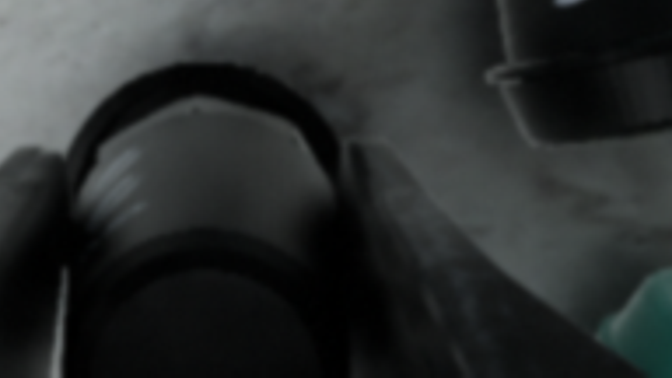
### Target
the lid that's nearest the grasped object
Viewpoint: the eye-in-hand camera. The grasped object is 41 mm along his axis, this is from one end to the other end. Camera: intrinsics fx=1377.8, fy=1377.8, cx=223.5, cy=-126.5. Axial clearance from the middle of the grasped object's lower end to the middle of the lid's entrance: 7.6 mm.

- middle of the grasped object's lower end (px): [208, 223]
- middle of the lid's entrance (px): [206, 212]
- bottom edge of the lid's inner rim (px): [206, 345]
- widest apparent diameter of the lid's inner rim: 267 px
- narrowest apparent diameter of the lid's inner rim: 261 px
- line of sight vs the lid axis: 14°
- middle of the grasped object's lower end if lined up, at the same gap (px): [205, 228]
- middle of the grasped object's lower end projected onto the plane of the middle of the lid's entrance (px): [208, 207]
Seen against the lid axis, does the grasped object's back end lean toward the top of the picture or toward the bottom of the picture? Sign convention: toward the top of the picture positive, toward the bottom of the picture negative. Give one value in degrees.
-5
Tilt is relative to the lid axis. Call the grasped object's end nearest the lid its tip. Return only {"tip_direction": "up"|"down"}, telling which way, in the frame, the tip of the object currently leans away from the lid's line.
{"tip_direction": "up"}
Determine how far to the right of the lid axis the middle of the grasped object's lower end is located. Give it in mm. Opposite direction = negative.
0.3
